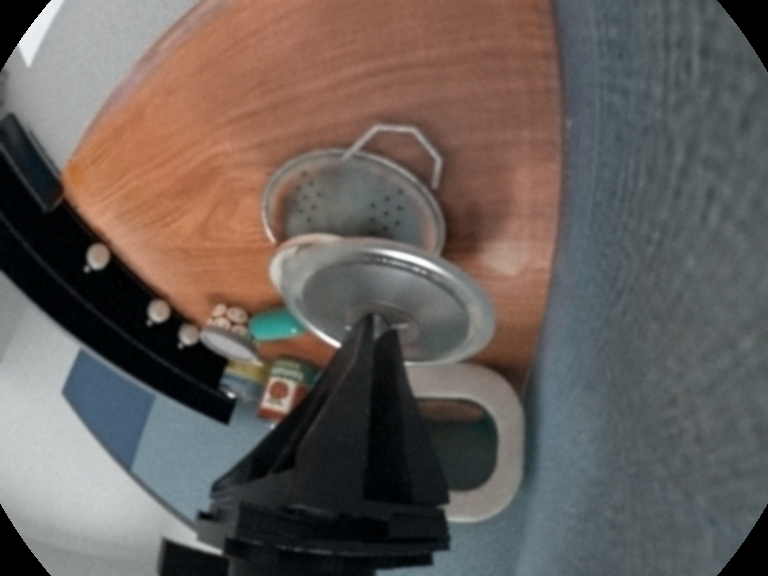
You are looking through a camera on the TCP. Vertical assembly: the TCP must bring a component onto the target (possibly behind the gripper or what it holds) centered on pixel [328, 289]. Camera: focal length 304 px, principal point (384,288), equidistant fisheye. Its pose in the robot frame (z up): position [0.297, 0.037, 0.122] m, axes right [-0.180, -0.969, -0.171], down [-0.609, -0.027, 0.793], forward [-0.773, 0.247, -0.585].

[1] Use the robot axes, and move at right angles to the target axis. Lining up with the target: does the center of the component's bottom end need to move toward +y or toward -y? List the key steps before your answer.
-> Move to the right ≈ -29.2 mm, along [-0.39, -0.92, 0.00]
Move further from the camera ≈ 0.0 mm, along [-0.92, 0.39, 0.00]
y: -29.2 × -0.92 + 0.0 × 0.39 = 26.9 mm
Answer: +y

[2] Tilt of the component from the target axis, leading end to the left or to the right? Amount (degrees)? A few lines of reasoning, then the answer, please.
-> Leading end at (383,318)
10 mm back along its center line: (379,336)
If it were straight, that would be at (380,336)
The difference has a component of 0.9 px to the left
At about 2.19 px/mm, that's 0.9 / 2.19 = 0.4 mm
Its rear end leans asin(0.4 / 10) = 2° that way, so its leading end points to the right
Answer: Right, 2°

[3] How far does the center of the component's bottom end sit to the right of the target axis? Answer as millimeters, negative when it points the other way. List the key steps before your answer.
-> Leading end at (383,318), target at (328,289)
Gap along the axis ≈ 7.3 mm
Pushed straight on, it lands at (386,305)
Its miss has a component of 60.8 px to the right
Scale that way ≈ 2.08 px/mm
Offset = 60.8 / 2.08 = 29.2 mm
Answer: 29.2

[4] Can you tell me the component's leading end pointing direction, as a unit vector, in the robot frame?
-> [-0.01, -0.04, -1.00]

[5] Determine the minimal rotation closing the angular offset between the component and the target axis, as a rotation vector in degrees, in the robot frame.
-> [2, -1, 0]

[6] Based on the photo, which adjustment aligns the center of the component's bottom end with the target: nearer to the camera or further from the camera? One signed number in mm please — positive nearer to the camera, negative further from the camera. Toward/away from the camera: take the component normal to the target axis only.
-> 0.0

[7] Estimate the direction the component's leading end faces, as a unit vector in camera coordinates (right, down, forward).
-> [0.21, -0.79, 0.58]

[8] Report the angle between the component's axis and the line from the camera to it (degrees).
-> 60°

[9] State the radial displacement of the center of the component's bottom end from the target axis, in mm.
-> 29.2 mm
